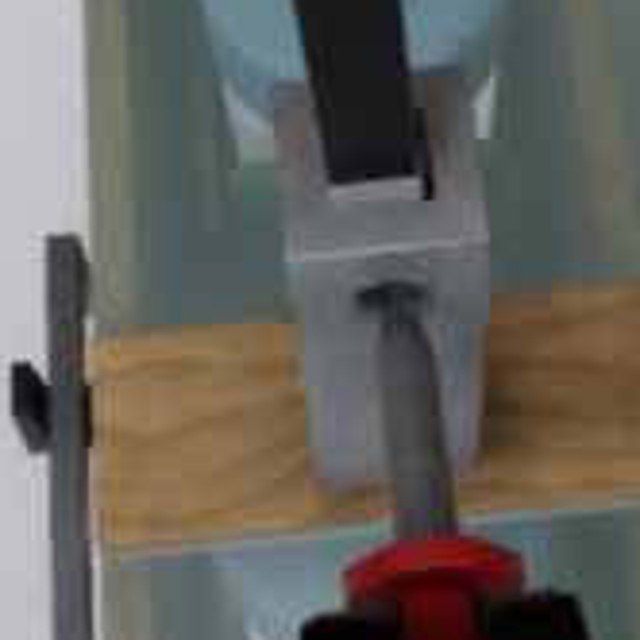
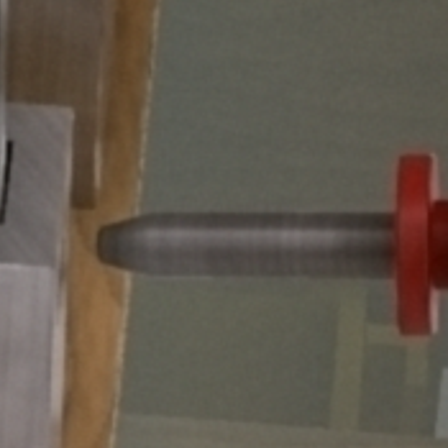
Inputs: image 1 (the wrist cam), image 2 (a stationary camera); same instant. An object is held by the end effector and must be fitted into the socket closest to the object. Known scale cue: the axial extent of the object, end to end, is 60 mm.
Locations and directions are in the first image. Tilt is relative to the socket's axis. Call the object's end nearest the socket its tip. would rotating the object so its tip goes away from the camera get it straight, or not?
no

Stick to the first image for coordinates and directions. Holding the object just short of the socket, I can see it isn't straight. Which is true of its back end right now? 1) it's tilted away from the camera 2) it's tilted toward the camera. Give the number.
2

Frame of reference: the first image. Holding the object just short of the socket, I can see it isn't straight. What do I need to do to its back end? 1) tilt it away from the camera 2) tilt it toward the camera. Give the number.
1

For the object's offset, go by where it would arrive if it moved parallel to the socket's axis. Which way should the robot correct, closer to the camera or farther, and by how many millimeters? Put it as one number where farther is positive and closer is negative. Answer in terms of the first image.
+4 mm

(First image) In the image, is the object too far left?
No

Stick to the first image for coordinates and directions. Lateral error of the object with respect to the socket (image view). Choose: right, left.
Right

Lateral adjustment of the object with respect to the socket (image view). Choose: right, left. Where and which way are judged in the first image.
Left
